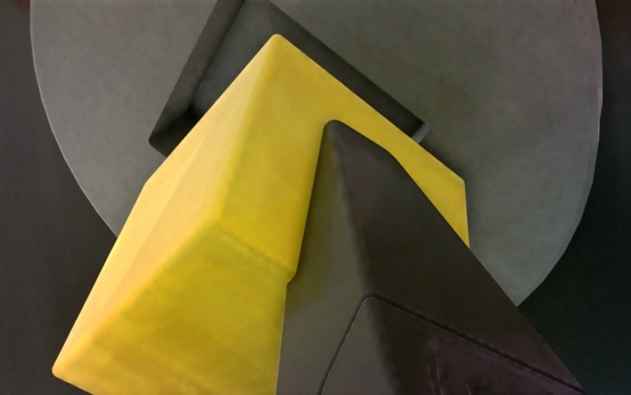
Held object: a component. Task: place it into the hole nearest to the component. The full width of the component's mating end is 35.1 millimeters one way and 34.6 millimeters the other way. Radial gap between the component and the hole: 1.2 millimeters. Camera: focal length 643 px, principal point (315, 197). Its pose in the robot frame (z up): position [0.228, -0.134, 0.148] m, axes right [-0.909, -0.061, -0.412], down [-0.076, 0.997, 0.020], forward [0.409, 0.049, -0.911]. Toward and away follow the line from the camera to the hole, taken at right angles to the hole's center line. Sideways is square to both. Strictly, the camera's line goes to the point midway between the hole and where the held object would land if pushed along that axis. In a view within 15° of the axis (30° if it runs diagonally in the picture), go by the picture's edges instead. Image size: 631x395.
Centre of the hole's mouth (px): (274, 136)
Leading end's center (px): (299, 180)
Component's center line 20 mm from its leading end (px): (277, 281)
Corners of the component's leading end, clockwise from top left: (276, 28), (467, 178), (315, 288), (145, 181)
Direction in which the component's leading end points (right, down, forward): [0.12, -0.66, 0.74]
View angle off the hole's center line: 36.9°
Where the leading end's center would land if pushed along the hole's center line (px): (320, 152)
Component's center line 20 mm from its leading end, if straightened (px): (238, 257)

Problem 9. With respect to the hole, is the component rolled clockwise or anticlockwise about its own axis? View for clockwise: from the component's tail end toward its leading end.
Clockwise

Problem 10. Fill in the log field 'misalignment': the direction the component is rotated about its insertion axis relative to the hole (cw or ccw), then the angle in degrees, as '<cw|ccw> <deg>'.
cw 9.1

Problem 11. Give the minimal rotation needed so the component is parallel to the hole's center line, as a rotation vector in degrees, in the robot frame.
[11, 11, -6]

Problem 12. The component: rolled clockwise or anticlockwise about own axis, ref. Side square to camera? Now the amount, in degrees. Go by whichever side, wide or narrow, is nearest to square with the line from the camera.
Clockwise, 28.3°

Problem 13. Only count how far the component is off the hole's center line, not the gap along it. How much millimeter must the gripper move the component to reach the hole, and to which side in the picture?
7.4 mm to the left

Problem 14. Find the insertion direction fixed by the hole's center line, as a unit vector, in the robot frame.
[0.03, -0.49, -0.87]

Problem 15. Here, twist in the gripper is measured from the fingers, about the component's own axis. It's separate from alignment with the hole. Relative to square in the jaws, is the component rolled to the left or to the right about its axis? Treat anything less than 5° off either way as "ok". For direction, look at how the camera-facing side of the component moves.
ok

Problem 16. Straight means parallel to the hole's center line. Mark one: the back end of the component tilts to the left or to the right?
right

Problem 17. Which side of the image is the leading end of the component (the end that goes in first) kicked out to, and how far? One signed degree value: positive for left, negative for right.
16.4°
